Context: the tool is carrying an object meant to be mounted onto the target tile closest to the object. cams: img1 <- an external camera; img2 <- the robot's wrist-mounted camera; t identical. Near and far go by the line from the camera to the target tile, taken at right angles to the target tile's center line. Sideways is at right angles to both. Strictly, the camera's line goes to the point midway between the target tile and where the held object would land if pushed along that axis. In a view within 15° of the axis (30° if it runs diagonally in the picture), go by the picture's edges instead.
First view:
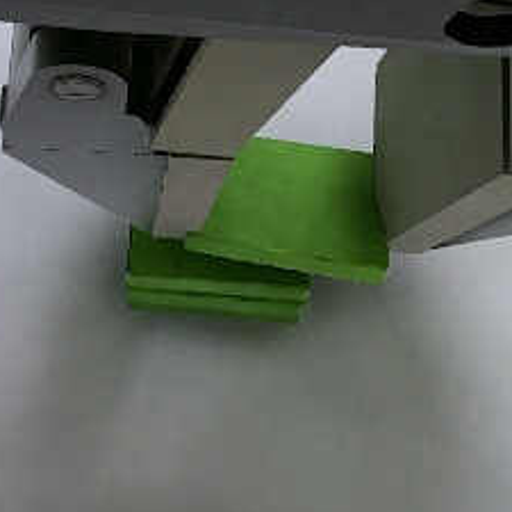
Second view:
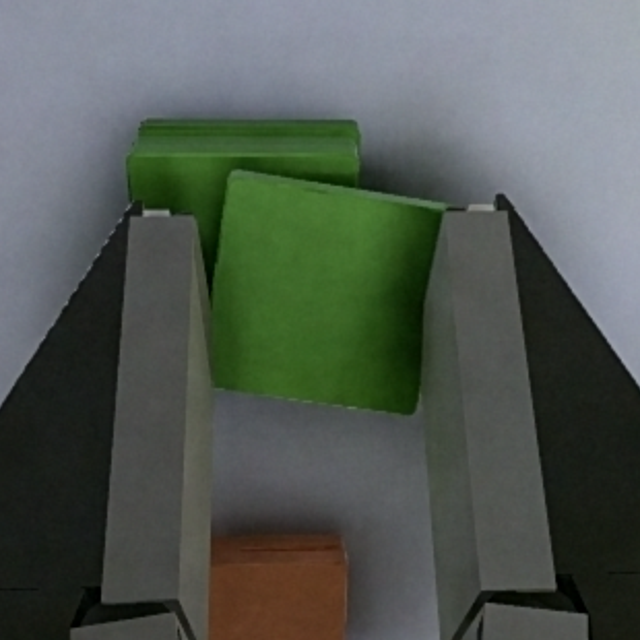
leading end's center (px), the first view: (287, 208)
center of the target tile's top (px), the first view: (217, 215)
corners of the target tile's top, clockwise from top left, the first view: (135, 152), (299, 162), (313, 290), (125, 274)
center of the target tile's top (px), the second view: (245, 257)
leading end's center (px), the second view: (326, 293)
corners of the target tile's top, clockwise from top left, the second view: (123, 153), (360, 153), (353, 350), (141, 352)
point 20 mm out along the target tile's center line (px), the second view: (240, 351)
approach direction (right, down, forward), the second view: [-0.04, -0.52, 0.85]
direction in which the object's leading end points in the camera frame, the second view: [-0.04, -0.43, 0.90]
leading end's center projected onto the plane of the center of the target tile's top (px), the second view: (324, 273)
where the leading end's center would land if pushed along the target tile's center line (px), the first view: (280, 230)

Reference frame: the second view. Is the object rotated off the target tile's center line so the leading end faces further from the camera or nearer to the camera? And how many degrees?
further, 6.4°

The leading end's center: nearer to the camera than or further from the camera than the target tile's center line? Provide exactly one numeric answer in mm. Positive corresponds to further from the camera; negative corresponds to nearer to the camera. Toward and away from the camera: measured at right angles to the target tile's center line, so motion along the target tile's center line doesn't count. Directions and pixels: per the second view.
2.2

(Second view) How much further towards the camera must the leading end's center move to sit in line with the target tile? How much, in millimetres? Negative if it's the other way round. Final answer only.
2.2

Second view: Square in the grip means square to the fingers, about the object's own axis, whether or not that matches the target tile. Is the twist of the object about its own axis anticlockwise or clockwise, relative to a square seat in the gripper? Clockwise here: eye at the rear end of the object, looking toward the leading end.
clockwise

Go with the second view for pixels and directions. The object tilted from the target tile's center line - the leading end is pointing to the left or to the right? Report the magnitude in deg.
right, 0.5°

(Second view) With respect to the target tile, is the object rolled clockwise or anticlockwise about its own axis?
clockwise

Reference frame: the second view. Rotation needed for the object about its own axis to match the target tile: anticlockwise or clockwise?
anticlockwise
